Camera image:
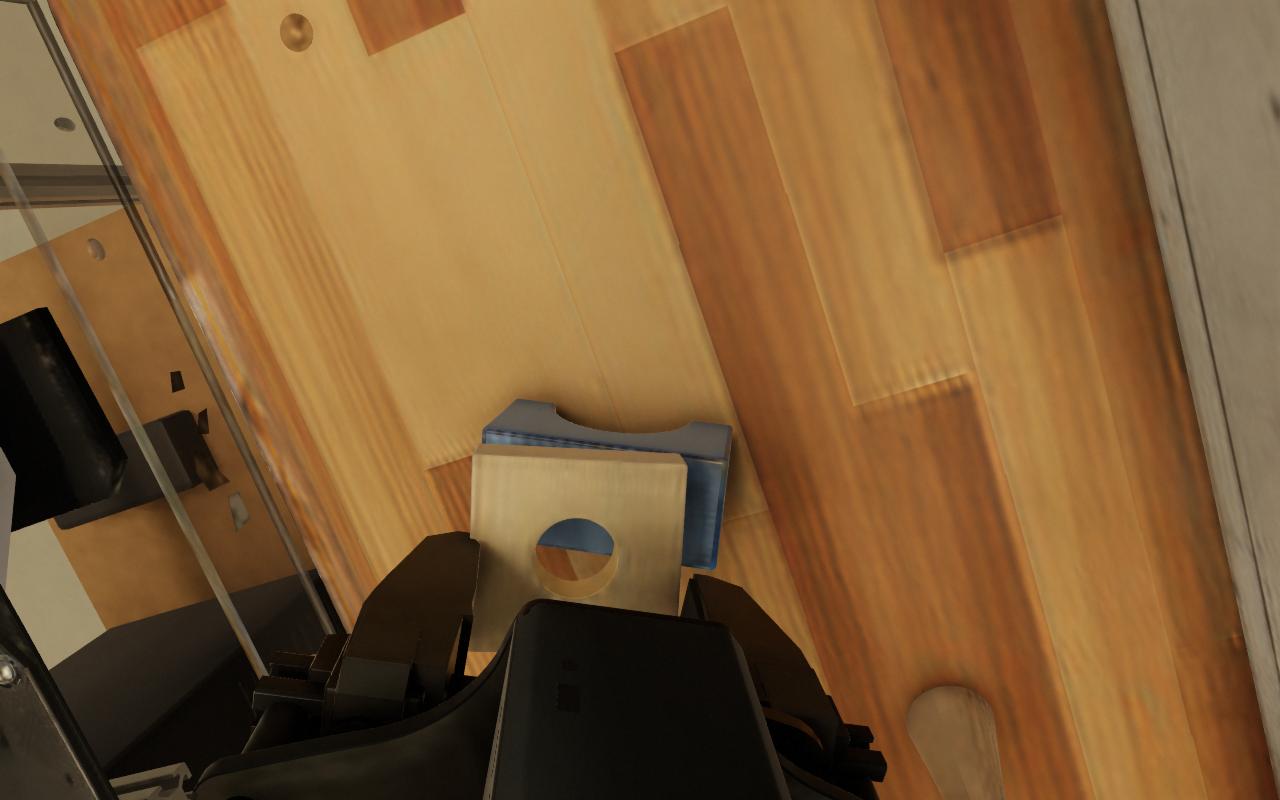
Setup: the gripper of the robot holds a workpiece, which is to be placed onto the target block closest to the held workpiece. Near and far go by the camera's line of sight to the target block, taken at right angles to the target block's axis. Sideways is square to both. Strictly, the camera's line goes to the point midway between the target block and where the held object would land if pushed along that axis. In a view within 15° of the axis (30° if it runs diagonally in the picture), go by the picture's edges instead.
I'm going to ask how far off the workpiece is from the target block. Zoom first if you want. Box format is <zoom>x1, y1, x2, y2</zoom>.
<zoom>390, 370, 790, 770</zoom>
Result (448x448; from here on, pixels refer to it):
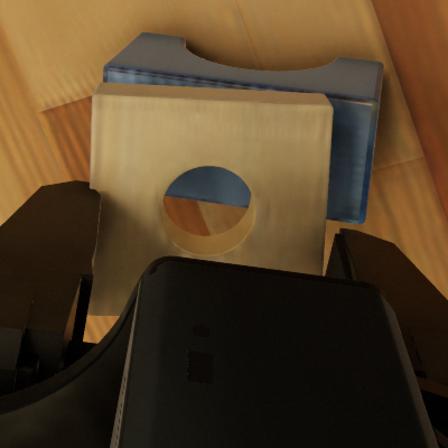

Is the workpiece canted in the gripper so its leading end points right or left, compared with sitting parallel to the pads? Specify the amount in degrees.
0 degrees

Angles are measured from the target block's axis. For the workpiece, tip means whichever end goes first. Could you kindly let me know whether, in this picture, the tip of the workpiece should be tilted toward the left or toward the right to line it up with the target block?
The tip should be tilted toward the right.

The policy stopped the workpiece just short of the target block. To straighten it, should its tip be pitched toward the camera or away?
Its tip should be pitched toward the camera.

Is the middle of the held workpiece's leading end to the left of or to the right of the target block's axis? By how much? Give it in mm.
left, 0.2 mm

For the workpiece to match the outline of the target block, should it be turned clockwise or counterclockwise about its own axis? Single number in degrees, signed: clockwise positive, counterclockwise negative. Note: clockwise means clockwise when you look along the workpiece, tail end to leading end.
1

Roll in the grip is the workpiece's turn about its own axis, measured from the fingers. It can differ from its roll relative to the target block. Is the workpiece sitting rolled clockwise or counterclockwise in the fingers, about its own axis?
counterclockwise

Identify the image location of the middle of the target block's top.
(233, 146)

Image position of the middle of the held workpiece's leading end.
(208, 191)

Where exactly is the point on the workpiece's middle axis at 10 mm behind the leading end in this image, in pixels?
(209, 209)

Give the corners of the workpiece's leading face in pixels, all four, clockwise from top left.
(97, 81), (327, 90), (312, 295), (90, 292)

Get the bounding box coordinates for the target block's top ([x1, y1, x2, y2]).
[97, 63, 380, 228]

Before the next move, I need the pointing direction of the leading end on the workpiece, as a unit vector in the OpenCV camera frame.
[-0.10, -0.16, 0.98]

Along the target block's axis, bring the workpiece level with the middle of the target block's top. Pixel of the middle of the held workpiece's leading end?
(231, 147)
